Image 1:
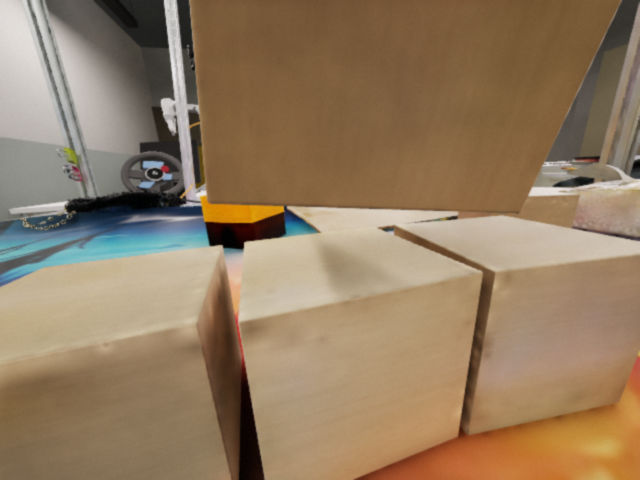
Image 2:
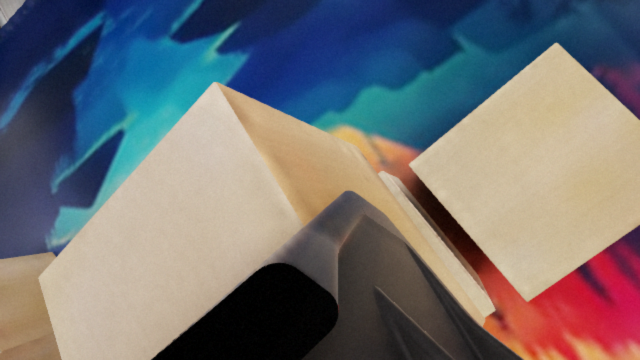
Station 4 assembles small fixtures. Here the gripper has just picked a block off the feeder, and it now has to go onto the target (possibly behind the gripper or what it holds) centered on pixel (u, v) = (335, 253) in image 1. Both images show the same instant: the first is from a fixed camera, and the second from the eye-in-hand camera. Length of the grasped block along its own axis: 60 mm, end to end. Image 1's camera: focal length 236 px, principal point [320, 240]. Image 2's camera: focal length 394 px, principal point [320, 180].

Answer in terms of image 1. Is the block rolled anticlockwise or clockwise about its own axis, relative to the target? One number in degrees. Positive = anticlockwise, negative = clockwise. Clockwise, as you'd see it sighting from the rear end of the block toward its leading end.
-1

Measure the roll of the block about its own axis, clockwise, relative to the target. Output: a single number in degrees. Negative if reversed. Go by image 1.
1

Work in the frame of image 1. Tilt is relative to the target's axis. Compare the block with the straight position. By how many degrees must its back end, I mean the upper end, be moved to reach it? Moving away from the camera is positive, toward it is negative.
+8°

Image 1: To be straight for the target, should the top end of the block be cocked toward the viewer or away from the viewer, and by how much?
Away from the viewer, 8°

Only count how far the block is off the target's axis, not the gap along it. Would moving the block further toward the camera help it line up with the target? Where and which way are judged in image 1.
No

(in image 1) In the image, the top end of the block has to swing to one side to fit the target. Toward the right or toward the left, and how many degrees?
Toward the left, 10°

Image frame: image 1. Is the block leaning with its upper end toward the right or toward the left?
Its upper end is leaning toward the right.
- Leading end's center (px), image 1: [340, 177]
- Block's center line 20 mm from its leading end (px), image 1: [352, 92]
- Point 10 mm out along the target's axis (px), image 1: [334, 223]
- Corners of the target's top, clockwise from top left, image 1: [243, 241], [373, 225], [486, 271], [236, 322]
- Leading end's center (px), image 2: [336, 283]
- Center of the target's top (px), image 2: [366, 288]
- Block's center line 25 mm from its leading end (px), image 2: [289, 296]
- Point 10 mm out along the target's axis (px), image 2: [361, 295]
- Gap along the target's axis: 24 mm
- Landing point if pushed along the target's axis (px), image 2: [353, 268]
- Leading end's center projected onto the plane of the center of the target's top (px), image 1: [342, 261]

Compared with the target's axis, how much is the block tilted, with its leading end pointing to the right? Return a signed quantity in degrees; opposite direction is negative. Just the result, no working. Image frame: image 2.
12
